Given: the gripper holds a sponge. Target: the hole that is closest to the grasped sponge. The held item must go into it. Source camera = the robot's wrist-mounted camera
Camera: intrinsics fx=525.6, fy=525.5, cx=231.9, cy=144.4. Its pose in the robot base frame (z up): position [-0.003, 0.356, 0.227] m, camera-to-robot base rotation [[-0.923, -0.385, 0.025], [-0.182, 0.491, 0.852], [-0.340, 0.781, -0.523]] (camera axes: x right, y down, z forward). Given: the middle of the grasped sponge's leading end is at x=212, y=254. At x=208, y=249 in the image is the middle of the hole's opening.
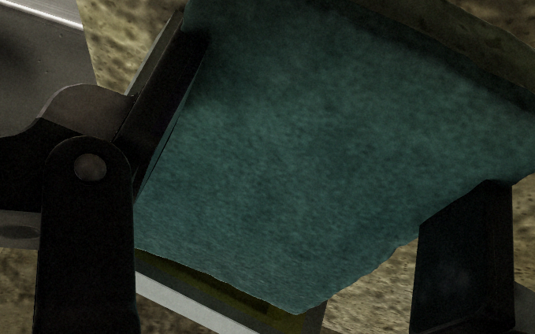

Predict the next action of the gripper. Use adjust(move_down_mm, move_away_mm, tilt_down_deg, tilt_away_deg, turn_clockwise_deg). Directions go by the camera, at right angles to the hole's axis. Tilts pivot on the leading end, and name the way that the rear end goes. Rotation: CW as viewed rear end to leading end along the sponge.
adjust(-1.8, 3.9, 13, 3, 1)
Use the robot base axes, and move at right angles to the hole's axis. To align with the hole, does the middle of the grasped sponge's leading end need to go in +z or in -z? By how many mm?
4 mm -z
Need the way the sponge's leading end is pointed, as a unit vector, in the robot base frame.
[0.13, 0.99, 0.11]
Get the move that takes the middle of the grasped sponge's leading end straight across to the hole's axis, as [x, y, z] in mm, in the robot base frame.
[-1.2, 0.4, -4.1]
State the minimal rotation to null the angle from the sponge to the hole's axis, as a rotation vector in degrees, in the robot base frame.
[-6, 2, -11]
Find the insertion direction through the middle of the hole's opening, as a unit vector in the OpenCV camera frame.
[-0.47, 0.34, 0.81]
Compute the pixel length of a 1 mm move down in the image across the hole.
2.8
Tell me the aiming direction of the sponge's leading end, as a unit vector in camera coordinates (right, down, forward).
[-0.33, 0.52, 0.78]
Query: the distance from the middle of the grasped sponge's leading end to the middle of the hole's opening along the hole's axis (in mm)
8
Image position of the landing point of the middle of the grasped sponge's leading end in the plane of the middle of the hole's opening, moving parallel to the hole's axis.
x=201, y=258
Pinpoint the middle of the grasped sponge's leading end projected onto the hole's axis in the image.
x=219, y=245
